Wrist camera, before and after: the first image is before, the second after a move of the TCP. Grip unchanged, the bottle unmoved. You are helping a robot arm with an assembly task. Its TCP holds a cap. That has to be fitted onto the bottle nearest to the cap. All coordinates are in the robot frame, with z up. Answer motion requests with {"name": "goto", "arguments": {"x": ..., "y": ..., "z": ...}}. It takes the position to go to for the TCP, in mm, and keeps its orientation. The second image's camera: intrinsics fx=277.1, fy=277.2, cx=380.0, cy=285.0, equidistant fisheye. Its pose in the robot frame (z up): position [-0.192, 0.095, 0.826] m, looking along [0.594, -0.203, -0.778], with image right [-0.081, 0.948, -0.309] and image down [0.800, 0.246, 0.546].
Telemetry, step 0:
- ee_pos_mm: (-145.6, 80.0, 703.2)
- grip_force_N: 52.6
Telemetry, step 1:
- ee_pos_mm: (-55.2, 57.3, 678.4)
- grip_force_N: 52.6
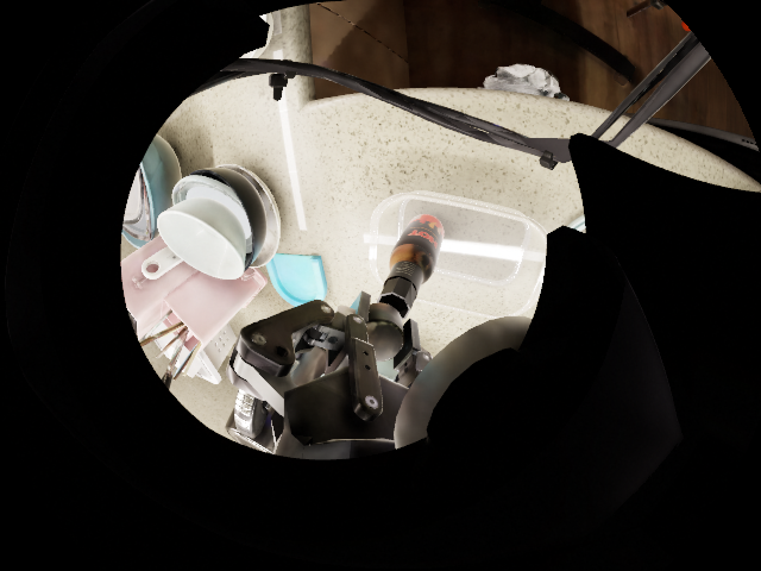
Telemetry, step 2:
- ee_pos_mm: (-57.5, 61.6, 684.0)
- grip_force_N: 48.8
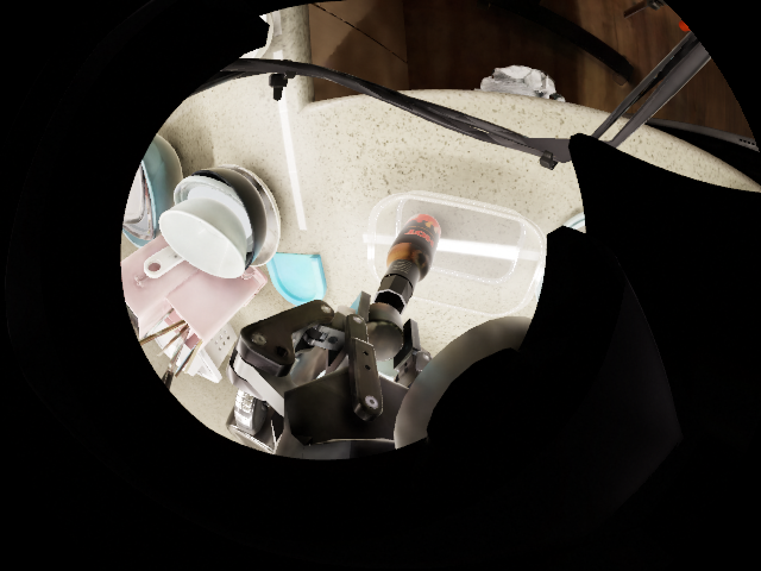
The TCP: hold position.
{"name": "goto", "arguments": {"x": -57.5, "y": 61.6, "z": 684.0}}
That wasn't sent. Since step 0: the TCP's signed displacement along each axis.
(88.1, -18.4, -19.2)
